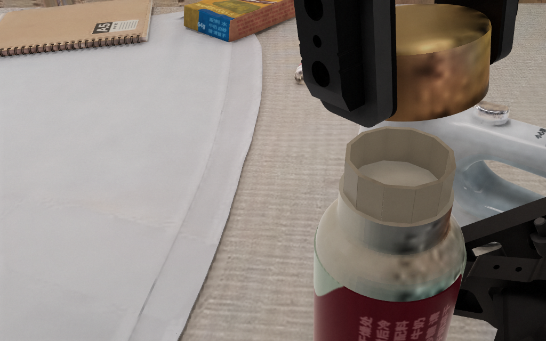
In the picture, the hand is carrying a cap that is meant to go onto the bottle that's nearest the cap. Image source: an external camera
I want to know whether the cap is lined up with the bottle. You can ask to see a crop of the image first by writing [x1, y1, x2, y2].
[236, 0, 546, 310]
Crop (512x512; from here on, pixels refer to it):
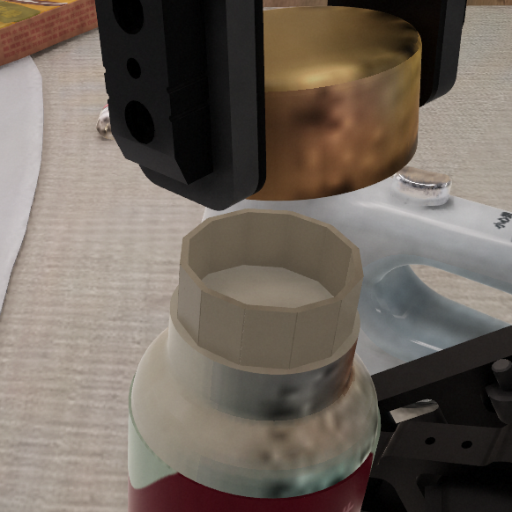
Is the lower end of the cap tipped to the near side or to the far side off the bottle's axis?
Near side
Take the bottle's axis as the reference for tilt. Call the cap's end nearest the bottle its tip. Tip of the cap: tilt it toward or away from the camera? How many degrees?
Away, 4°
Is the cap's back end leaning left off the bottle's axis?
Yes
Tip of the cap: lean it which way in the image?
Left
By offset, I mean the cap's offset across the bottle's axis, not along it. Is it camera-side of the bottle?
Yes.
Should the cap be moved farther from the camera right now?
Yes
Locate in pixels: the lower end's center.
(288, 147)
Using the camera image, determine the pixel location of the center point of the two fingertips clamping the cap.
(299, 105)
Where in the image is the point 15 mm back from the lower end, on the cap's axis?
(286, 61)
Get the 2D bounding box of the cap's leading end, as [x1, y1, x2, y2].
[169, 103, 416, 202]
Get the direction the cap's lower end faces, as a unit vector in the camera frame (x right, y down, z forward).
[0.15, 0.85, 0.51]
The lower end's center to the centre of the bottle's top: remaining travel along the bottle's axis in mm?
26.0 mm
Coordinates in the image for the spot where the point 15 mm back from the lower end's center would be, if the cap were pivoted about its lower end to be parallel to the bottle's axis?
(298, 64)
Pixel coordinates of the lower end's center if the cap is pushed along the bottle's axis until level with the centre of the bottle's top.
(273, 270)
